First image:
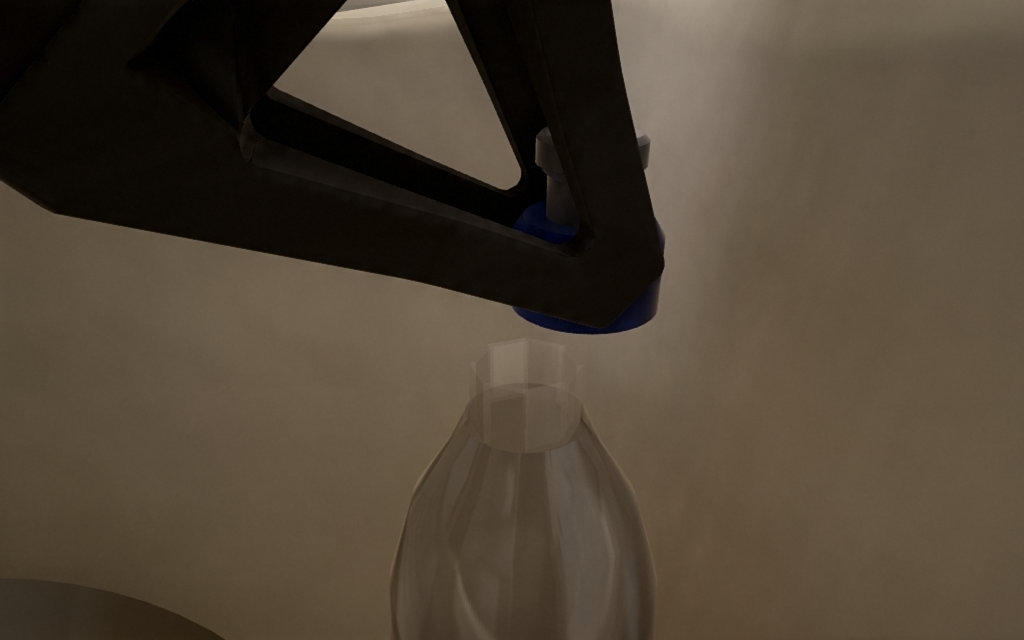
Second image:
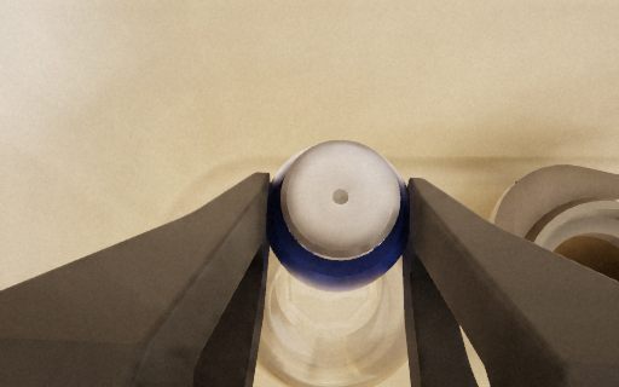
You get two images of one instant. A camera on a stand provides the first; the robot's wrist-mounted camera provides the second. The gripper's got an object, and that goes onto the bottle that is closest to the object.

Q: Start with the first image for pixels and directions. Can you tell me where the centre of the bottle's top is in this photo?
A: [526, 363]

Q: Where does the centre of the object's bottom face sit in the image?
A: [583, 301]

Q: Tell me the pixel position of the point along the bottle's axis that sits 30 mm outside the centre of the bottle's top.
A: [528, 206]

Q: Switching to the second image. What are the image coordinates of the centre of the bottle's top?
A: [328, 280]

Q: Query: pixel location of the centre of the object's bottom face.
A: [336, 224]

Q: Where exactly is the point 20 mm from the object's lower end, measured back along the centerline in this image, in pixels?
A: [338, 207]

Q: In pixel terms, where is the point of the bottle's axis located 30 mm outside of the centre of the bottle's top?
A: [328, 269]

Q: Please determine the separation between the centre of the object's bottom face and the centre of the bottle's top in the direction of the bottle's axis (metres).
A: 0.0120

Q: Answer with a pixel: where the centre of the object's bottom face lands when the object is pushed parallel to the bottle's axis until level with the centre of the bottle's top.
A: [335, 231]

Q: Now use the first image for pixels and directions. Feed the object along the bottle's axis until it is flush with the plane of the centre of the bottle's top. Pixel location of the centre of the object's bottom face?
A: [580, 359]

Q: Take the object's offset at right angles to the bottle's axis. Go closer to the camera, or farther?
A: Closer.
